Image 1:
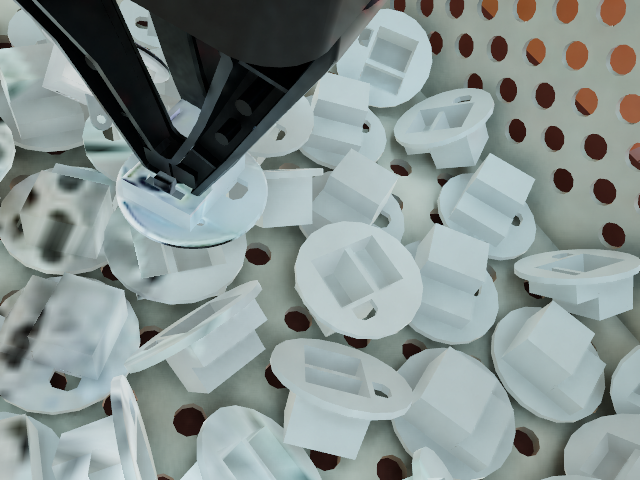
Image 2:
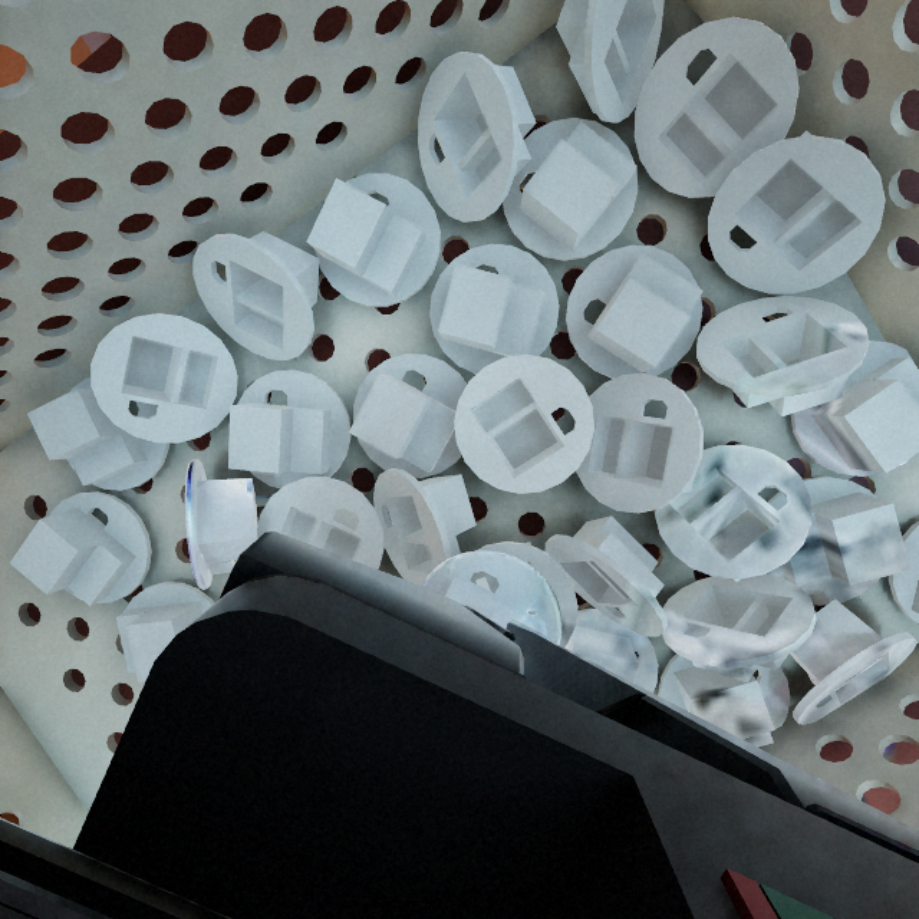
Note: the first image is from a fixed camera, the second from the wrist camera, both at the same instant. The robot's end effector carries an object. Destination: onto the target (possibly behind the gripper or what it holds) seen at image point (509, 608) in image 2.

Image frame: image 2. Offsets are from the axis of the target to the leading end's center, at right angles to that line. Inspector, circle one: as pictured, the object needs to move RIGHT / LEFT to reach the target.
Right

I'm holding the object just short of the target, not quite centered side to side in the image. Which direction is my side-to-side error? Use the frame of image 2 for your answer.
Leftward.

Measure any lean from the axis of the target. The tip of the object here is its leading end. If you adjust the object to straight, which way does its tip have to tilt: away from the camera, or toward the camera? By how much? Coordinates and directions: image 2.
Away from the camera, 4 degrees

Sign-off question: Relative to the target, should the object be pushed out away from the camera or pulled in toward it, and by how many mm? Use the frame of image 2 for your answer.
Out away from the camera, 2 mm
